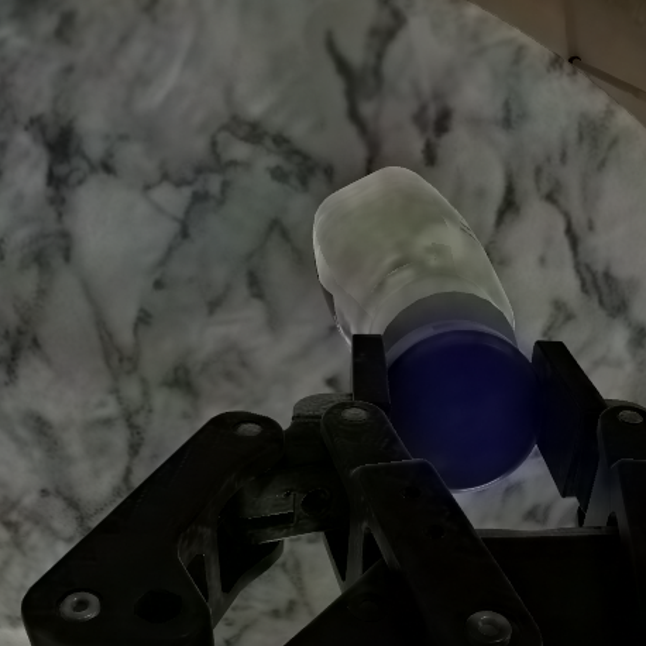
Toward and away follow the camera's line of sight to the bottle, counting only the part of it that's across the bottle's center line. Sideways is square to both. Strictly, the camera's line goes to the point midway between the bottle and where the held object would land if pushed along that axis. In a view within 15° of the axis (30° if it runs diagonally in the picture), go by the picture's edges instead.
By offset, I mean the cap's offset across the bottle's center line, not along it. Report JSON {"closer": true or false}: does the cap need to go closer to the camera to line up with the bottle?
{"closer": true}

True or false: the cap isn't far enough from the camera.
False

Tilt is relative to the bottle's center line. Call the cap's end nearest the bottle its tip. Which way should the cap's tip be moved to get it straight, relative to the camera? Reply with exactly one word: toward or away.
toward

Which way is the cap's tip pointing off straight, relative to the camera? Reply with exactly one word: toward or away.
away

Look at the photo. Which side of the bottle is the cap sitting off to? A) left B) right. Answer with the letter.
A

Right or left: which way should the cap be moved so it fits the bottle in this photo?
right
